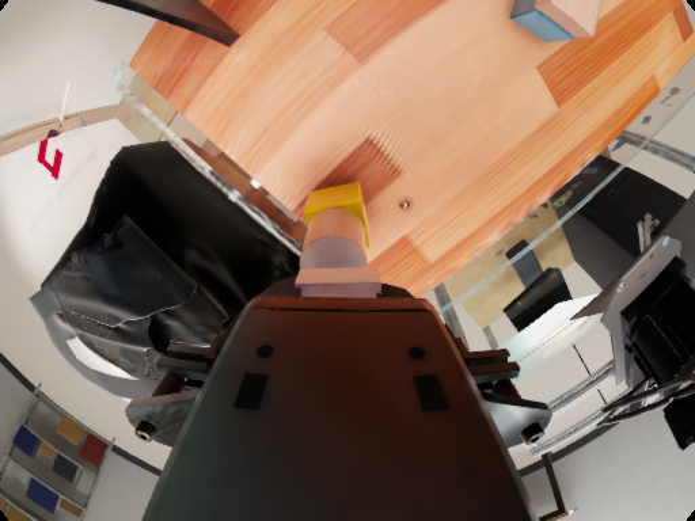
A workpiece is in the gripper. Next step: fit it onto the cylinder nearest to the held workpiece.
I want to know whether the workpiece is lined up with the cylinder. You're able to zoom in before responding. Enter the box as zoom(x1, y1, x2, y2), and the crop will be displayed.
zoom(230, 190, 400, 360)
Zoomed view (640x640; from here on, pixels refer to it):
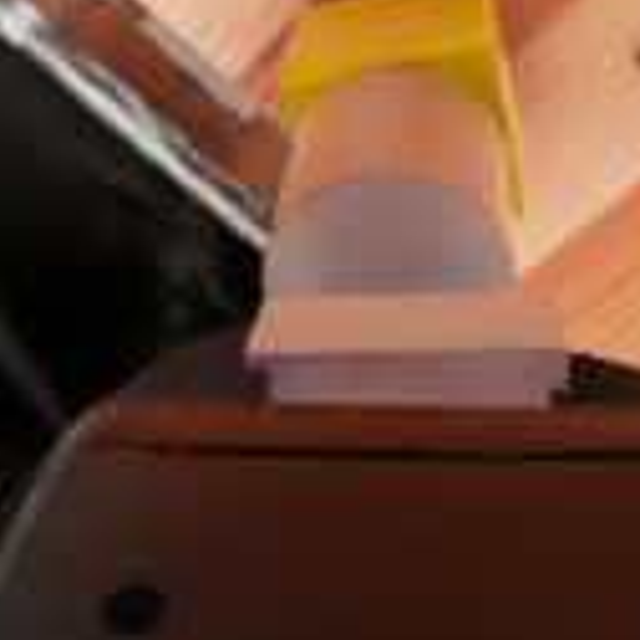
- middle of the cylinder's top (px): [388, 289]
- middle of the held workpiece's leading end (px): [412, 421]
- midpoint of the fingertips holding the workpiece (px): [410, 431]
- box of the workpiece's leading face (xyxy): [262, 288, 555, 538]
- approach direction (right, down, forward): [0.01, -0.53, 0.85]
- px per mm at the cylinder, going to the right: 8.9
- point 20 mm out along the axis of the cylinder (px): [378, 402]
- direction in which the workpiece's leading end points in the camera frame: [-0.01, -0.33, 0.94]
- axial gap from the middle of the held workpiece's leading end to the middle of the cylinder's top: 13.6 mm
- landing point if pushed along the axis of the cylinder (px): [415, 346]

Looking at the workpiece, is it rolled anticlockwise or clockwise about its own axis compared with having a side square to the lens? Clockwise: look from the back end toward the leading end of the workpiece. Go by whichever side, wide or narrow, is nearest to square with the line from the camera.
anticlockwise

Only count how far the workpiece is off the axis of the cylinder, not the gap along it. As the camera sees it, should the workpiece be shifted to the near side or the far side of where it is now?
the near side

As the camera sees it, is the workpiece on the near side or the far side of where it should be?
the far side

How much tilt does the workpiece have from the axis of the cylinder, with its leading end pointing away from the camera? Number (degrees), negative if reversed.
12.7

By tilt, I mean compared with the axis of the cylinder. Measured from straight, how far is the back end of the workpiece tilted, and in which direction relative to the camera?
12.7°, toward the camera
